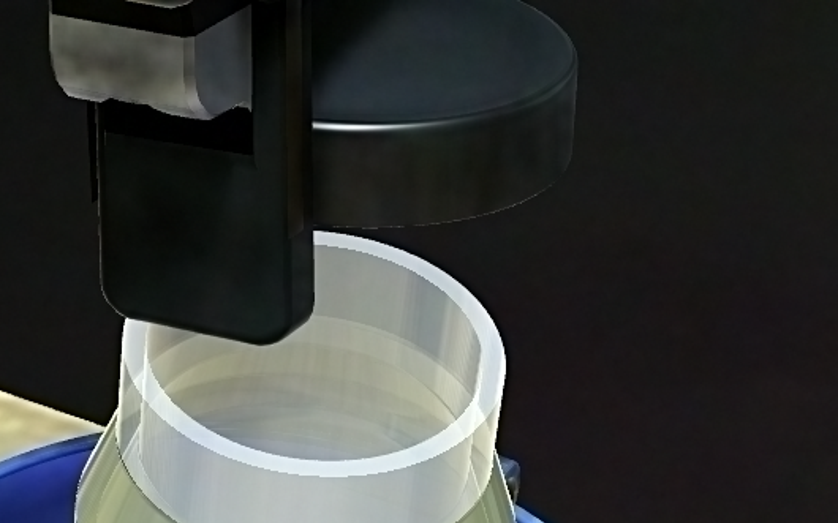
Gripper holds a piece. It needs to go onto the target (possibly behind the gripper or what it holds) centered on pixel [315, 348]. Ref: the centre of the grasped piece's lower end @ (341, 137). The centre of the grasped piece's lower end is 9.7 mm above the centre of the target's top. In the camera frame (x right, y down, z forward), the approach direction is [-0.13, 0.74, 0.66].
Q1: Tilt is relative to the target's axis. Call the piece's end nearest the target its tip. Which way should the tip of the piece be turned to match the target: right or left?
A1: Left

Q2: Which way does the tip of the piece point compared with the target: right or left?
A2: Right

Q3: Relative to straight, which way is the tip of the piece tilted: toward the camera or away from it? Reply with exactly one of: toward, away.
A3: toward

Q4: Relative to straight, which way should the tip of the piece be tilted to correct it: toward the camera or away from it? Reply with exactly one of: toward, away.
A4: away

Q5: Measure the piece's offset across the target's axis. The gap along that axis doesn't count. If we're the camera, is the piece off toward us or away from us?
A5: away from us

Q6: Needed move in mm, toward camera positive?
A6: 25 mm
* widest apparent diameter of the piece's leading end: 462 px
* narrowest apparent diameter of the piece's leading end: 173 px
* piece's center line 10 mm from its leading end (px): (345, 50)
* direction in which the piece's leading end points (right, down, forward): [-0.08, 0.89, 0.46]
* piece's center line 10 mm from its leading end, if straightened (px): (349, 61)
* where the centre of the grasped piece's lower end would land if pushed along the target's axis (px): (334, 207)
